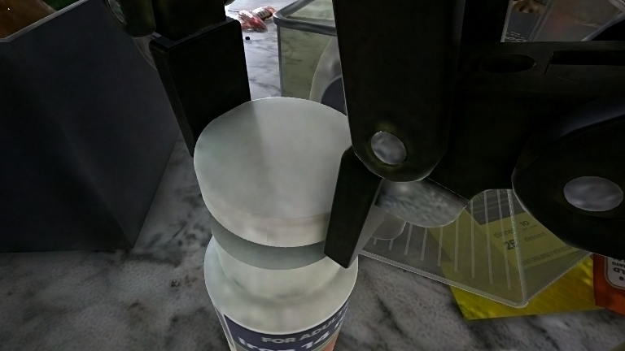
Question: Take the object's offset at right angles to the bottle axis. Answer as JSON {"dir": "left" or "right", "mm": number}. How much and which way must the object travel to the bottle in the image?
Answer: {"dir": "left", "mm": 1.2}

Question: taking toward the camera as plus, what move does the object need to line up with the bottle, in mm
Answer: +5.5 mm

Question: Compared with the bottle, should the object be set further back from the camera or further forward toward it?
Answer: Further forward

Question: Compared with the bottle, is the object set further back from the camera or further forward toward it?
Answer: Further back

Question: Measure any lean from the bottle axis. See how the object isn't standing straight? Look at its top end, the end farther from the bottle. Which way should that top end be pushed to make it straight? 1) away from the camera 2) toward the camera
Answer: 1

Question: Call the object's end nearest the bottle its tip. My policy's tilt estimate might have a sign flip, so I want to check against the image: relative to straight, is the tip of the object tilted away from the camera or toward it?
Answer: The tip is tilted away from the camera.

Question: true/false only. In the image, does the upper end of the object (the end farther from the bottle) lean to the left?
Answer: false

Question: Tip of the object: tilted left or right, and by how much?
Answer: Left by 2°
